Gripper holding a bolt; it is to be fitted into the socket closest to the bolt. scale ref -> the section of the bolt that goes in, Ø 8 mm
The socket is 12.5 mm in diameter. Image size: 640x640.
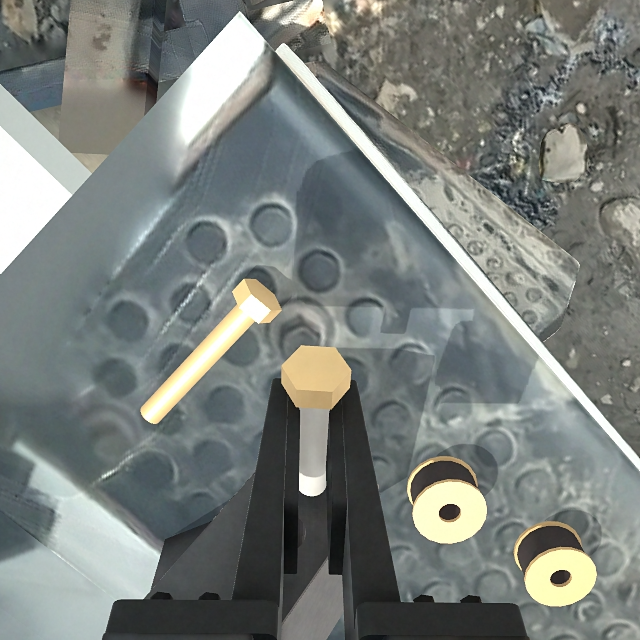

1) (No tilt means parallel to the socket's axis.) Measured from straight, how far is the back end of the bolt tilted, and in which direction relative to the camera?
5°, toward the camera
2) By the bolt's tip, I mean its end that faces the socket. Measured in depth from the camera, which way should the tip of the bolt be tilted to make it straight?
Toward the camera
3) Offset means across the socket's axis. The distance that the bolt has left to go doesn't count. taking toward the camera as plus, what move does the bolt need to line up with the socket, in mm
+10.4 mm
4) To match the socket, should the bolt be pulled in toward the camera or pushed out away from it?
Pulled in
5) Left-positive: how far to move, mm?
7.5 mm
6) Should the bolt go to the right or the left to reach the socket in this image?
The left
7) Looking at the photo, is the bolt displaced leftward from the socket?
No
